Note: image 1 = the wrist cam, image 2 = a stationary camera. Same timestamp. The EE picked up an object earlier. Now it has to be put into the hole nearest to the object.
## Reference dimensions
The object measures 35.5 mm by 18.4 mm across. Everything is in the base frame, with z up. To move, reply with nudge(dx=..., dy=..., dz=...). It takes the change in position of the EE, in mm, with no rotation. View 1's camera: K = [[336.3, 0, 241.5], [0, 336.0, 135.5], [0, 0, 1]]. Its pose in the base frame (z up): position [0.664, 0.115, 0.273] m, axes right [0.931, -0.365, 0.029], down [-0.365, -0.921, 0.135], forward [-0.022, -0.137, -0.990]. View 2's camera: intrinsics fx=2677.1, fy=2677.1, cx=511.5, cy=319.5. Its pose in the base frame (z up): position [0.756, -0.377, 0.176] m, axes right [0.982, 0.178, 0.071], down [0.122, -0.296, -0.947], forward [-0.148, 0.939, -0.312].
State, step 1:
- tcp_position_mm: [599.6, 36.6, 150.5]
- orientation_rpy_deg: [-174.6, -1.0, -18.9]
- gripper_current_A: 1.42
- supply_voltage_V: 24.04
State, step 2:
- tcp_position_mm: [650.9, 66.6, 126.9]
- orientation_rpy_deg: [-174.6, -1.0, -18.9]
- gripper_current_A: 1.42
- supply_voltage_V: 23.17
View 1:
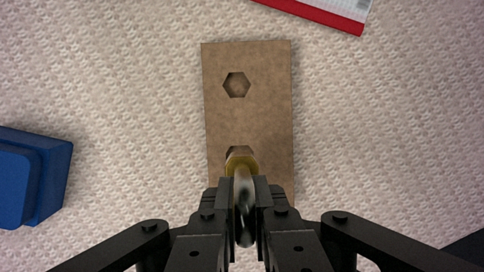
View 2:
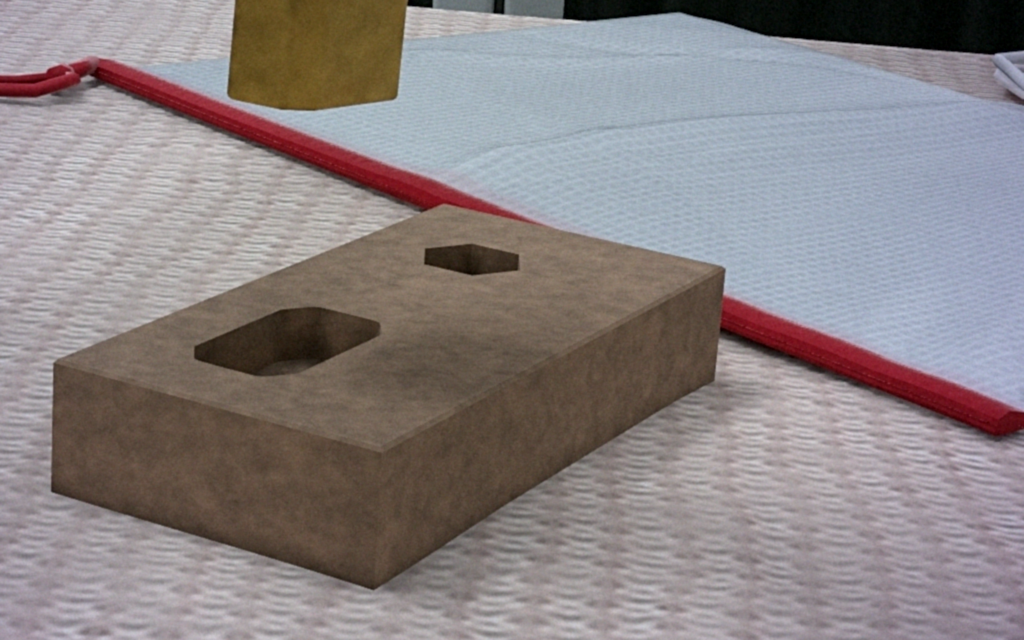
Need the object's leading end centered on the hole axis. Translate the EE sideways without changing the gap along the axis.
nudge(dx=-1.1, dy=-4.5, dz=0.0)

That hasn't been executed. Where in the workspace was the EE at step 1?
[599.6, 36.6, 150.5]

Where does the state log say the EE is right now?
[650.9, 66.6, 126.9]

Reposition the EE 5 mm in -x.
nudge(dx=-5.0, dy=0.0, dz=0.0)
